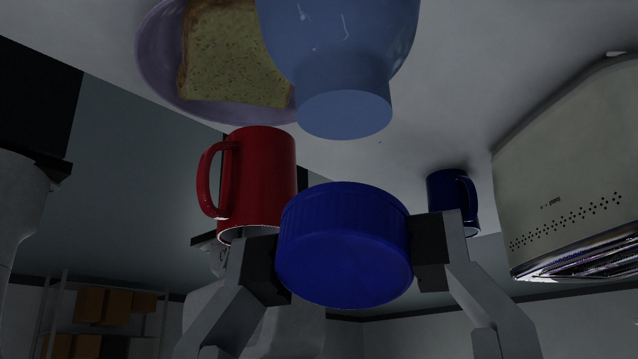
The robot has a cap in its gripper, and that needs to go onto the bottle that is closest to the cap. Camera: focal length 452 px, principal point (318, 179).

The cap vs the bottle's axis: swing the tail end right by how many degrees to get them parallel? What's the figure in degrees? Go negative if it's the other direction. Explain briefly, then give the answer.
Leading end at (346, 226)
10 mm back along its center line: (344, 252)
If it were straight, that would be at (347, 258)
The difference has a component of 3.0 px left
At about 3.36 px/mm, that's 3.0 / 3.36 = 0.9 mm
Its tail end leans asin(0.9 / 10) = 5° that way, so its leading end points right
So: 5

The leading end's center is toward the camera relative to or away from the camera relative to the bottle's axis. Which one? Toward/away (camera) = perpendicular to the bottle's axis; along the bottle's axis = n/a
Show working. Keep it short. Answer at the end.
Leading end at (346, 226), bottle at (344, 117)
Gap along the axis ≈ 43.0 mm
Pushed straight on, it lands at (339, 109)
Its miss has a component of 8.6 px toward the camera
Scale that way ≈ 1.52 px/mm
Offset = 8.6 / 1.52 = 5.7 mm
So: Toward

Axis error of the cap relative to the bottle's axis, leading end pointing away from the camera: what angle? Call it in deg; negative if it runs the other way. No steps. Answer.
22
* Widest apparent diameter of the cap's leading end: 131 px
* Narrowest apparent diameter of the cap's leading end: 84 px
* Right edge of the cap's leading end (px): (412, 228)
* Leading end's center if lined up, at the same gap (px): (351, 231)
